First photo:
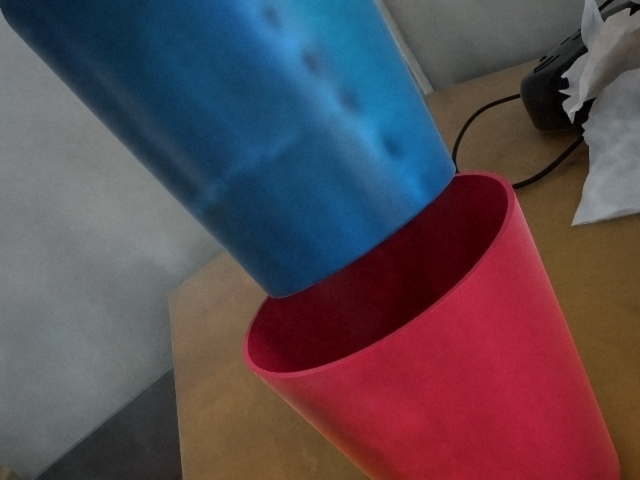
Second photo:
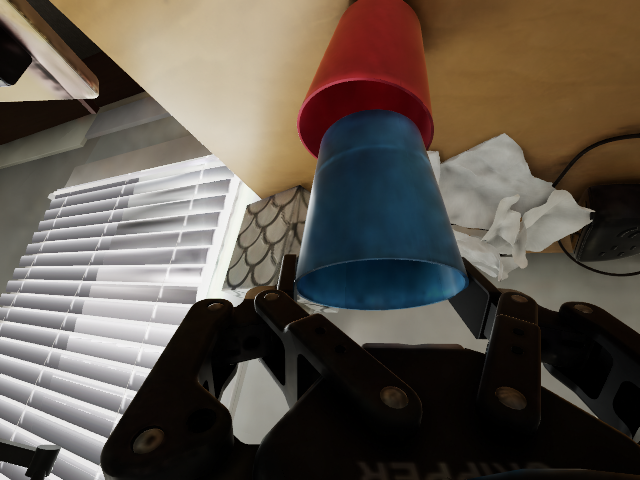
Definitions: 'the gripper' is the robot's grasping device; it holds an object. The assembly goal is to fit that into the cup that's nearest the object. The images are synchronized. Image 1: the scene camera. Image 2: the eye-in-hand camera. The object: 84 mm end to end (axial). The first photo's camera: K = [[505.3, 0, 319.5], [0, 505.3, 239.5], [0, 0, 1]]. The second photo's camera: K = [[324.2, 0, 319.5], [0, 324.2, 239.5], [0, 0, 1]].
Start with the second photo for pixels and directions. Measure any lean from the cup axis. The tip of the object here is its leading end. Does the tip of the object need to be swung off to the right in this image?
Yes.
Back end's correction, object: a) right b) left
b
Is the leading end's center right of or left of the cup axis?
right
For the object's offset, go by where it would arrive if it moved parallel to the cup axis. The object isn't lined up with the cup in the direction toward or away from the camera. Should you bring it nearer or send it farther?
Nearer
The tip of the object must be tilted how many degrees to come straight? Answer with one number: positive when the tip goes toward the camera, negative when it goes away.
+2°
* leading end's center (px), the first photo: (360,231)
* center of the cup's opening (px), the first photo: (366,261)
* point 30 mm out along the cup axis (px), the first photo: (297,163)
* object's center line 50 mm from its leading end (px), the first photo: (243,65)
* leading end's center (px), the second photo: (369,148)
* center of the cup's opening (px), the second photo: (362,135)
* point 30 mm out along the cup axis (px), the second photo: (356,179)
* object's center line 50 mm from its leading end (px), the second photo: (374,225)
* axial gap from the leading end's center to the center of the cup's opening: 6.2 mm
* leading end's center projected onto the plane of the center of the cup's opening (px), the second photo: (371,139)
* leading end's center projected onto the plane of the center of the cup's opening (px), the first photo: (373,249)
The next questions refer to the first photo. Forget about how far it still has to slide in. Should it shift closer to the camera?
Yes
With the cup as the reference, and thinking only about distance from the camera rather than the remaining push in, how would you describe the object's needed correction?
Closer to the camera
